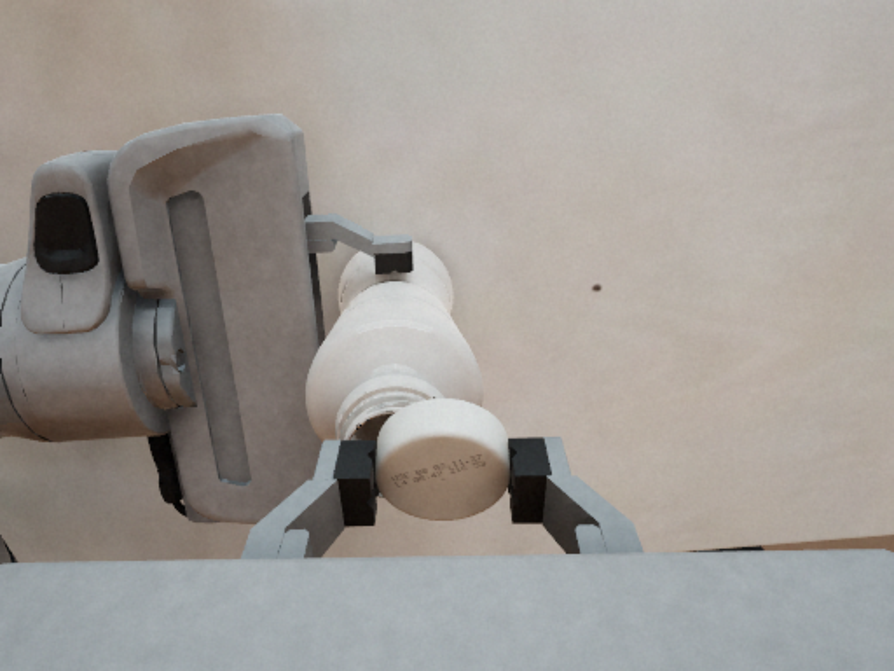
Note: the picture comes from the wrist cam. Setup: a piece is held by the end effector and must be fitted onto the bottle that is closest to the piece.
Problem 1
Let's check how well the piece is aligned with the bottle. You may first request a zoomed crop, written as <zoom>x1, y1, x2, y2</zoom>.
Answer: <zoom>240, 230, 600, 590</zoom>
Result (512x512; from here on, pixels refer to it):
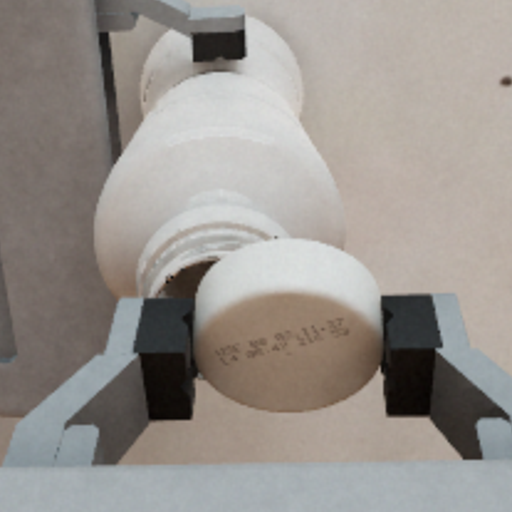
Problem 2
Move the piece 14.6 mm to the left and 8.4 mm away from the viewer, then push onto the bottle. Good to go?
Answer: Not yet. Tilt the piece's back end 5° to the right and 15° toward the viewer, pivoting on its leading end. Then make that move, and guide it straight on.
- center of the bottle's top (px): [220, 320]
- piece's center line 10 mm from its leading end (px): [288, 344]
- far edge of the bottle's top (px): [225, 383]
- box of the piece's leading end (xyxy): [195, 237, 380, 368]
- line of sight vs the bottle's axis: 32°
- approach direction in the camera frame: [-0.08, -0.36, 0.93]
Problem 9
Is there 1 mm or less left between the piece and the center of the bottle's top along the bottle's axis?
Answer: no
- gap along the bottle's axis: 9.9 mm
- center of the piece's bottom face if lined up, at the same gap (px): [220, 346]
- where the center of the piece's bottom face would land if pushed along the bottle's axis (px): [285, 282]
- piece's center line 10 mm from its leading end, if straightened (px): [292, 334]
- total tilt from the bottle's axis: 15°
